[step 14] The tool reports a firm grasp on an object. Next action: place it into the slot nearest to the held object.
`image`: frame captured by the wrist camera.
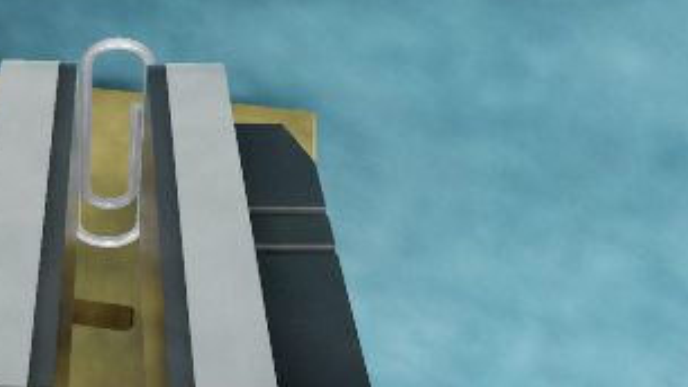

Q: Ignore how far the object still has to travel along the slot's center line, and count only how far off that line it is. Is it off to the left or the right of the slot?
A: right
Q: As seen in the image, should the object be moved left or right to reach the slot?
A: Left
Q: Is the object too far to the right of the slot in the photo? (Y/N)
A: Y
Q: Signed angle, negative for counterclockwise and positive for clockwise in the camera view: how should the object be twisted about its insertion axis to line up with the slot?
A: 9°
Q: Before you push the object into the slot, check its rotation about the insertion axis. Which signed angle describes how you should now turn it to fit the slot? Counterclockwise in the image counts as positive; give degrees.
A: -9°
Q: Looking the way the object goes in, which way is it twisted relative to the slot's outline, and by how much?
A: Counterclockwise, 9°
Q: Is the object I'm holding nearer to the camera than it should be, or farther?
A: It's nearer than it should be.
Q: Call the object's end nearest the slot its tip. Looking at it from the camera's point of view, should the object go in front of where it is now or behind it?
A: behind
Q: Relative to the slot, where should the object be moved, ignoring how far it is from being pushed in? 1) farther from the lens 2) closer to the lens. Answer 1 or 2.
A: 1
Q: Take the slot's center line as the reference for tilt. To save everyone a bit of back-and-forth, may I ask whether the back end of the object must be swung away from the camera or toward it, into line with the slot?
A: Away
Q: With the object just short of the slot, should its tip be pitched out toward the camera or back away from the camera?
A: Out toward the camera
